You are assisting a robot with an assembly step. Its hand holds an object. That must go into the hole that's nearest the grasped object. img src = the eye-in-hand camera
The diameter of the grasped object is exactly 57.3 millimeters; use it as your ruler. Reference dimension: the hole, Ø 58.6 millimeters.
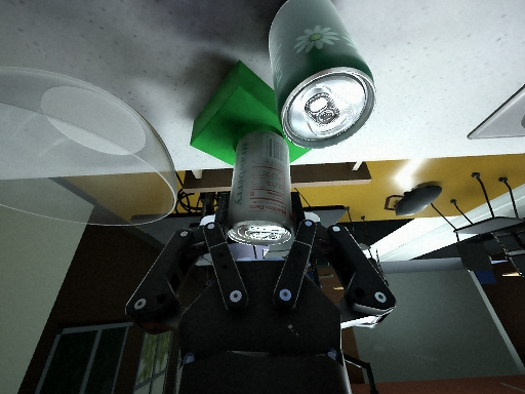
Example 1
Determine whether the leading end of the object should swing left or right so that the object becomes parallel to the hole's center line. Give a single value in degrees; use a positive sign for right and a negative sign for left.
-4
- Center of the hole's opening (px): (258, 144)
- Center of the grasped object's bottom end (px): (262, 146)
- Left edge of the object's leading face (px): (241, 146)
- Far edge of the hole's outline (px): (259, 161)
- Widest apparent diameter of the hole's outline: 52 px
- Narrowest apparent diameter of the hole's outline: 38 px
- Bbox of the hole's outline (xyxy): [232, 123, 284, 161]
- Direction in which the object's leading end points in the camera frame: [0.03, -0.86, 0.51]
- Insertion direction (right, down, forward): [-0.05, -0.87, 0.49]
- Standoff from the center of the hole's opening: 4 mm
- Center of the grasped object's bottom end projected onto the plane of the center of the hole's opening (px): (262, 143)
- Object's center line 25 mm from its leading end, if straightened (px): (263, 163)
